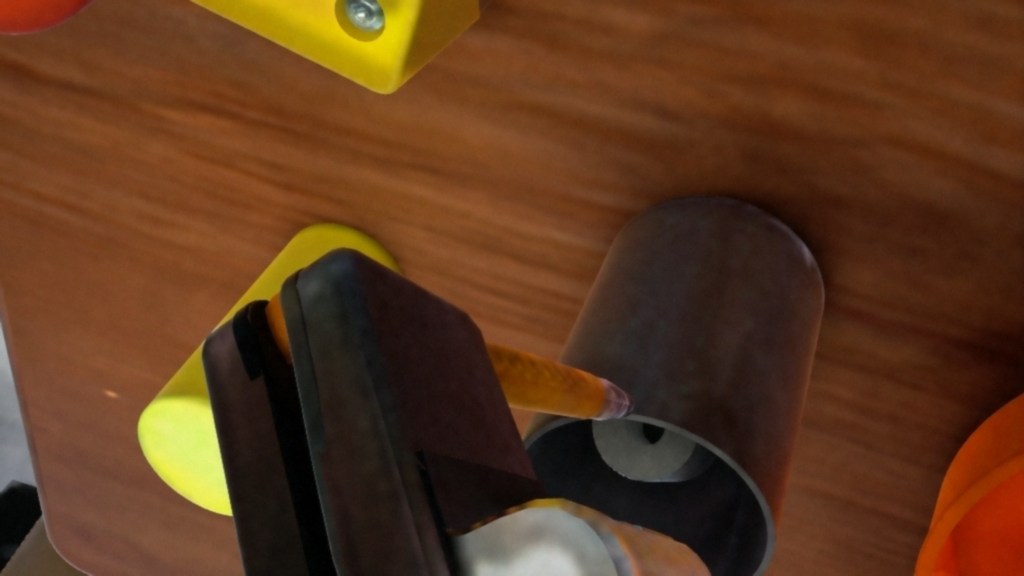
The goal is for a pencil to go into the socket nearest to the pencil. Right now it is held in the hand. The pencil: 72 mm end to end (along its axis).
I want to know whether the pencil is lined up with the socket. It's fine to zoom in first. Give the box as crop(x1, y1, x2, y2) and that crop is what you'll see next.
crop(520, 220, 810, 510)
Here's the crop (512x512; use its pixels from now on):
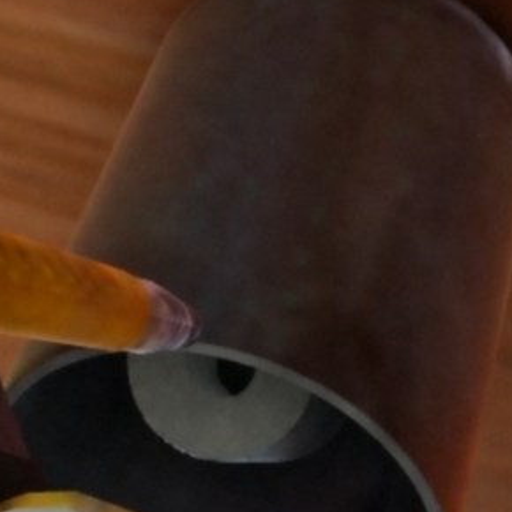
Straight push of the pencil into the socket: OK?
No. Swing the pencil's tail end 5° nearer to the camera, pivoting on its leading end. Shift the pencil 2.2 mm toward the bottom of the picture and 6.0 mm further from the camera. Then guide it straight in.
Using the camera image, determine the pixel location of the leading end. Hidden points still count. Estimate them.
[182, 326]
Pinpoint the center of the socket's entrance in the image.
[220, 360]
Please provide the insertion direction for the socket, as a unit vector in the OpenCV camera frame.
[0.39, 0.16, 0.91]
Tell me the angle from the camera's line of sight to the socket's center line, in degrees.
16°
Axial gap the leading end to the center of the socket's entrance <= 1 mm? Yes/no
no
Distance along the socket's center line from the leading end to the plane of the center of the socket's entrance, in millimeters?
32.3 mm
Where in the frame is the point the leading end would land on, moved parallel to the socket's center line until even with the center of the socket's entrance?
[286, 348]
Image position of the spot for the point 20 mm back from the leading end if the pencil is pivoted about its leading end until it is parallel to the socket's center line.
[95, 307]
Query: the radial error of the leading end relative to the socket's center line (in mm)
6.4 mm
